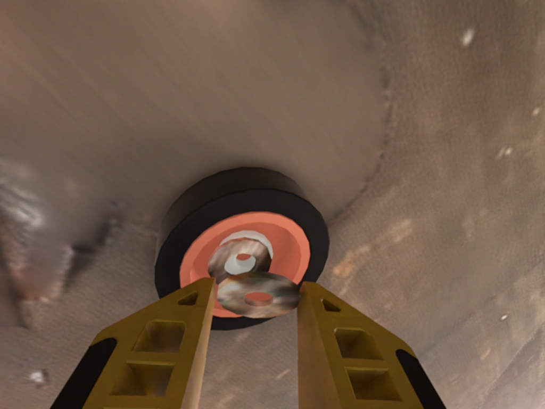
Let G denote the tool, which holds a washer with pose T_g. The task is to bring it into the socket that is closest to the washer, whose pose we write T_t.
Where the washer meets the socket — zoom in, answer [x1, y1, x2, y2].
[150, 160, 370, 380]
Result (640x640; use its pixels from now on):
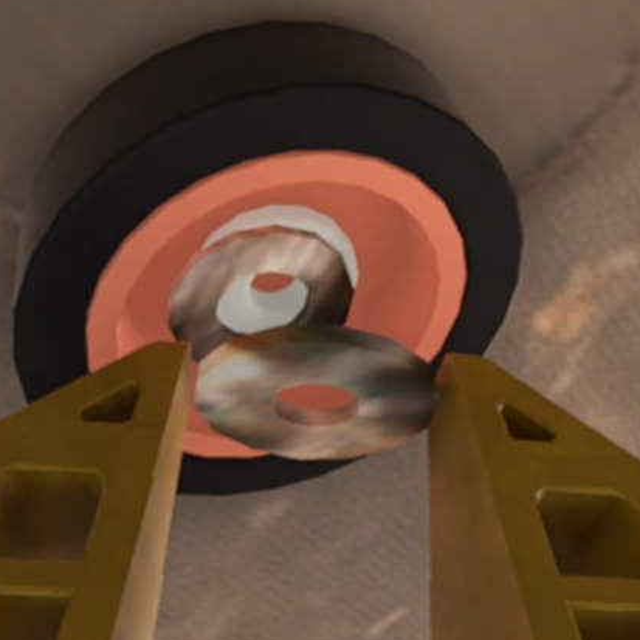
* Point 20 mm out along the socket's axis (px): (316, 435)

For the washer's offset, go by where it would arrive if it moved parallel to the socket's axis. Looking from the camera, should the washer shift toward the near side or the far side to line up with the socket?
Near side

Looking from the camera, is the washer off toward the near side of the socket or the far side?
Far side
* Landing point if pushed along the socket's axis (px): (297, 324)

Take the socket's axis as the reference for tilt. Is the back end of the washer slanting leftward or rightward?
It slants leftward.
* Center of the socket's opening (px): (283, 319)

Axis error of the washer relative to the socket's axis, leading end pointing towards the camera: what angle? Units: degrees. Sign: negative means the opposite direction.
12

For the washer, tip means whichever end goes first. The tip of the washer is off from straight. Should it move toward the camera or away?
away
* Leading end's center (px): (316, 388)
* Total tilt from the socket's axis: 21 degrees
